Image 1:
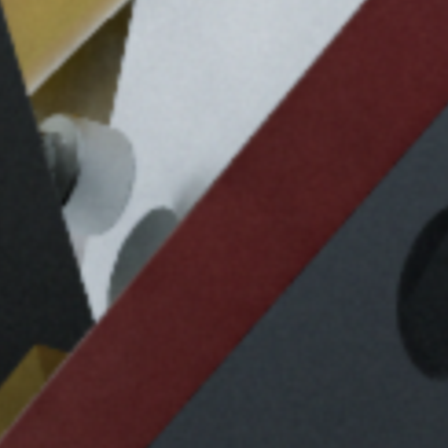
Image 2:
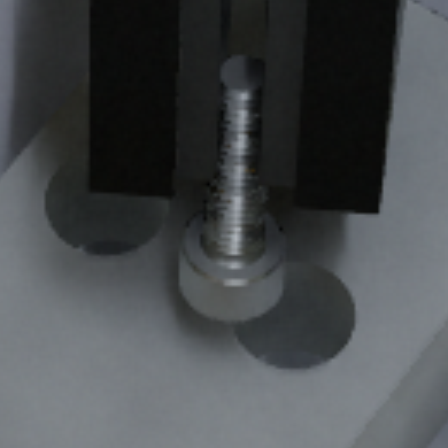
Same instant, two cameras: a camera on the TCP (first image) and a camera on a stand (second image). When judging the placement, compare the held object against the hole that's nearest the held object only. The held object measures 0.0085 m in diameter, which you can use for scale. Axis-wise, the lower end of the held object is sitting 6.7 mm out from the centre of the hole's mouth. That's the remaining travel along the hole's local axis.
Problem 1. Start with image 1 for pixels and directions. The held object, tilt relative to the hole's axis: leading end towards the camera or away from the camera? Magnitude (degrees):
away, 7 deg

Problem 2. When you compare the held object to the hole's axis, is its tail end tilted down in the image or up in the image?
down

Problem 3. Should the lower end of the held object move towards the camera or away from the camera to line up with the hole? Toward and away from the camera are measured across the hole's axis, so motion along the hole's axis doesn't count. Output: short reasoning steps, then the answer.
Image 1: leading end at (106, 183), hole at (143, 269)
Image 2: leading end at (231, 284), hole at (293, 315)
Let g be the gap along the axis, d the offset away from image 1's camera, and s the offset downward in image 1
s ≈ -4.9 mm
In image 1 it looks 5.0 mm out along the axis: 0.89 g + 0.46 d + 0.01 s = 5.0
In image 2 it looks 2.3 mm out along the axis: 0.49 g - 0.72 d + 0.49 s = 2.3
Solving: g = 6.7 mm, d = -2.0 mm
Answer: away

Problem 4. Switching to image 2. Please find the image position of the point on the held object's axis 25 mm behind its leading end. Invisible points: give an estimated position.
(242, 82)

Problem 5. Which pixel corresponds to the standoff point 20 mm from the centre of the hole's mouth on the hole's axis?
(298, 191)

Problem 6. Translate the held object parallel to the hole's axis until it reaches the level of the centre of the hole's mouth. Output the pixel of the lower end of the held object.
(230, 324)

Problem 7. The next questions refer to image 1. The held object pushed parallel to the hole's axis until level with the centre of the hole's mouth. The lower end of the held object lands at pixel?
(177, 214)

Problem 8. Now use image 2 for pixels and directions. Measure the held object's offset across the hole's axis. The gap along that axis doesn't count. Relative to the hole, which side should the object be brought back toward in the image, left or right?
Right

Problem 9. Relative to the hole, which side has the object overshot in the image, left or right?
Left
